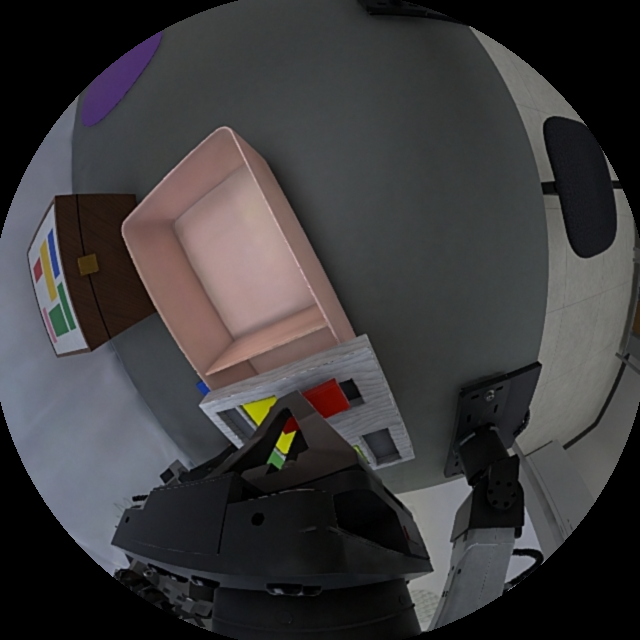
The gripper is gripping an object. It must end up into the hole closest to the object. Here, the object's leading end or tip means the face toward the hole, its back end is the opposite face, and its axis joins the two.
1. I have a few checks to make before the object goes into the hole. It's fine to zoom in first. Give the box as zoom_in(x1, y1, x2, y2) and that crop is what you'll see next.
zoom_in(230, 280, 420, 470)
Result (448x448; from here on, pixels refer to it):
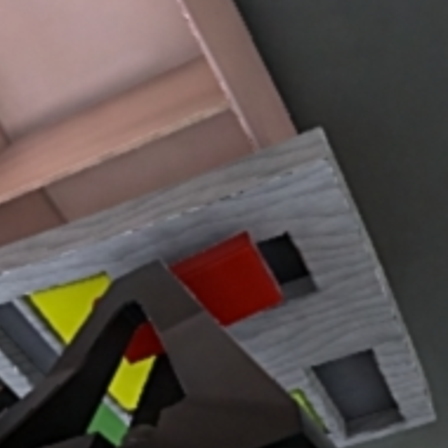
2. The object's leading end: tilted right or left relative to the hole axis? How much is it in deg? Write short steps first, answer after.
Leading end at (185, 293)
10 mm back along its center line: (186, 318)
If it were straight, that would be at (179, 321)
The difference has a component of 6.1 px right
At about 4.28 px/mm, that's 6.1 / 4.28 = 1.4 mm
Its back end leans asin(1.4 / 10) = 8° that way, so its leading end points left
Answer: left, 8°
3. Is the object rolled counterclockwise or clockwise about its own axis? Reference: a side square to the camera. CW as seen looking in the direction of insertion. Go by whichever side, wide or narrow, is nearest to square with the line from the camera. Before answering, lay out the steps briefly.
Across its leading end, its midline runs from (112, 324) to (263, 257)
Square to the camera, that would run from (99, 294) to (271, 288)
So it's rolled about 27° counterclockwise
Answer: counterclockwise
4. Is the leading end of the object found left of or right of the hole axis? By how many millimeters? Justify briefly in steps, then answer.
Leading end at (185, 293), hole at (222, 291)
Gap along the axis ≈ 5.2 mm
Pushed straight in, it lands at (188, 279)
Its miss has a component of 35.4 px left
Scale that way ≈ 3.89 px/mm
Offset = 35.4 / 3.89 = 9.1 mm
Answer: left, 9.1 mm
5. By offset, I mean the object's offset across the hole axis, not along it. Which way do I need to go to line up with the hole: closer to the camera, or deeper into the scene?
Deeper into the scene.
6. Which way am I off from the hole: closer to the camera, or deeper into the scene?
Closer to the camera.
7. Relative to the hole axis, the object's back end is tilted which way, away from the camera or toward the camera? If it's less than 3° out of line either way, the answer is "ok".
toward
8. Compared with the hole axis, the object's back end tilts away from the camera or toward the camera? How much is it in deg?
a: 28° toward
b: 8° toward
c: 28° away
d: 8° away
b
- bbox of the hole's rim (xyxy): [125, 231, 321, 337]
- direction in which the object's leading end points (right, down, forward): [-0.07, -0.26, 0.96]
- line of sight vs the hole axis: 43°
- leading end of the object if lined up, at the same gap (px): (220, 304)
